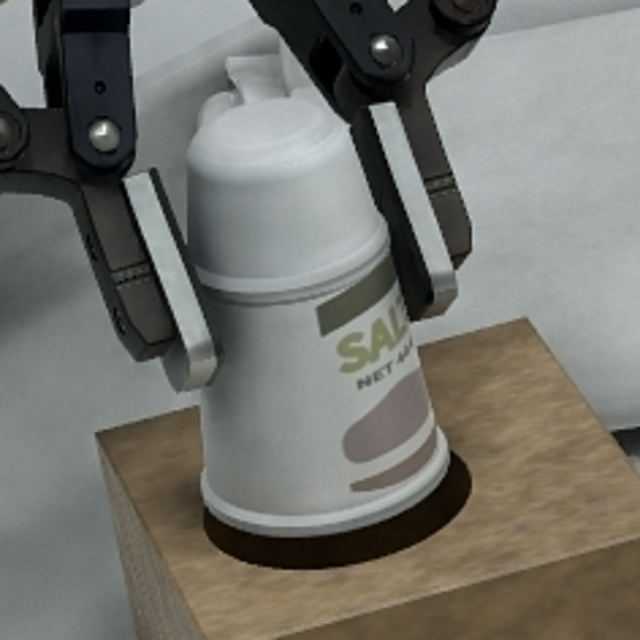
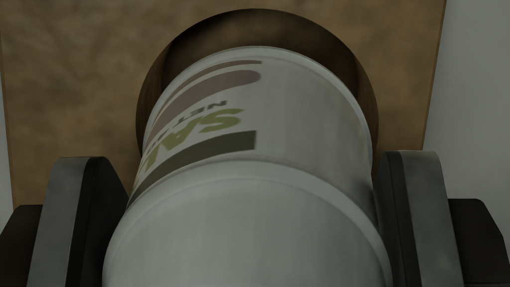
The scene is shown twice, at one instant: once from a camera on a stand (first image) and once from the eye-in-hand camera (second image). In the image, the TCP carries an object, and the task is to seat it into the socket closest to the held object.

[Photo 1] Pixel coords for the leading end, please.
x=326, y=476
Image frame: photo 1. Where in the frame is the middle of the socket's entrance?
x=337, y=500
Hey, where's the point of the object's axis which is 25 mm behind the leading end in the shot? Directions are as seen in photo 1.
x=305, y=356
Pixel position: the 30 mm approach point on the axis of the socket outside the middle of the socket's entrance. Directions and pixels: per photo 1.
x=310, y=356
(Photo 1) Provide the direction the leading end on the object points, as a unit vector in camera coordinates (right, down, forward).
[0.16, 0.86, 0.49]
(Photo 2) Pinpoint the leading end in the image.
x=257, y=157
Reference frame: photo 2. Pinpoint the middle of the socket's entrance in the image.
x=256, y=131
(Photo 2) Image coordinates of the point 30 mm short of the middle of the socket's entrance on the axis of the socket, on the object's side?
x=252, y=193
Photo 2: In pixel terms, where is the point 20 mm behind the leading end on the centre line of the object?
x=253, y=200
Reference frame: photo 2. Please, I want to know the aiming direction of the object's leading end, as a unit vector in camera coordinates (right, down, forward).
[0.03, -0.35, 0.94]
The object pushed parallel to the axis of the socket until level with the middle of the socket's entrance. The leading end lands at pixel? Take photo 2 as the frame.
x=257, y=151
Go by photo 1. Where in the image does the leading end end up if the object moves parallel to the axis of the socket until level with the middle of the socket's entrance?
x=328, y=490
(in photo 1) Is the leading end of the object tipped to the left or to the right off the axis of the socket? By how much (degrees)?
0°
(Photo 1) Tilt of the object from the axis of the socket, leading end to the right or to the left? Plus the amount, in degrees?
0°
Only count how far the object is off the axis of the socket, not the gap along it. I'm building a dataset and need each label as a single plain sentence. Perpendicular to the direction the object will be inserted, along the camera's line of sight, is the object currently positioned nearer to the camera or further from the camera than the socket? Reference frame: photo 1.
It is positioned further from the camera.
